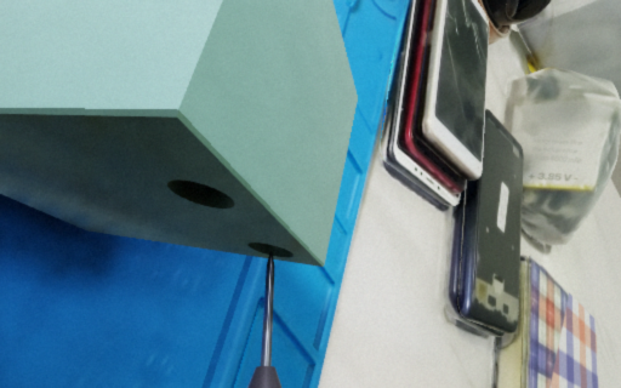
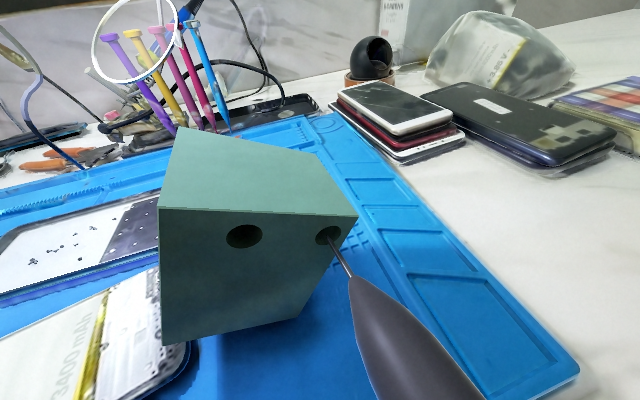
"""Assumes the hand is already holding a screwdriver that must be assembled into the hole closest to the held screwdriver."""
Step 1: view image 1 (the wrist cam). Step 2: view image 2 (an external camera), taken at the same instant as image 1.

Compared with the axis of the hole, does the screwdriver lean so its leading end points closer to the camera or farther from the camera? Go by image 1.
farther

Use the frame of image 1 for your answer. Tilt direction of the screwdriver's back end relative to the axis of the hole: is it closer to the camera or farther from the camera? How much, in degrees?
closer, 16 degrees

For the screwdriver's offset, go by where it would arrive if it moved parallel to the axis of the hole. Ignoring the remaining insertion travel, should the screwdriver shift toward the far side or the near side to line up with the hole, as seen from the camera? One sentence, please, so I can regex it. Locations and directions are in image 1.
It should shift toward the far side.

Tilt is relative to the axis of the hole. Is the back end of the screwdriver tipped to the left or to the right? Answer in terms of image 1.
right

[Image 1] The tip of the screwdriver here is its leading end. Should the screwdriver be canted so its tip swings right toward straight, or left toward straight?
Right
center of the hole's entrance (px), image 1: (270, 250)
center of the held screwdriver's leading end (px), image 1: (271, 252)
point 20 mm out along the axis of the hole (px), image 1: (246, 344)
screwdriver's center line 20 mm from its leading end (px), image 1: (266, 347)
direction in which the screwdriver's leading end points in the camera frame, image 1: [-0.02, -0.81, 0.58]
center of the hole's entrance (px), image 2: (328, 235)
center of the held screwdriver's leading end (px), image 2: (326, 235)
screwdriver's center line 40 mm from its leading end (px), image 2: (389, 337)
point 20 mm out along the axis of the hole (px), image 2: (353, 283)
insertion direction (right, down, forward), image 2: [-0.35, -0.62, 0.70]
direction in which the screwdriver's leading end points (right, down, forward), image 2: [-0.29, -0.36, 0.89]
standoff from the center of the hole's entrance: 0.7 mm
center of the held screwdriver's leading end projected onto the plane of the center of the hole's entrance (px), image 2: (325, 234)
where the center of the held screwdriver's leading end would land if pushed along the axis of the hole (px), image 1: (271, 248)

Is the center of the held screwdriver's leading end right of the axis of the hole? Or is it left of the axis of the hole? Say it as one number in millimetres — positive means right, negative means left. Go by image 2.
-0.6
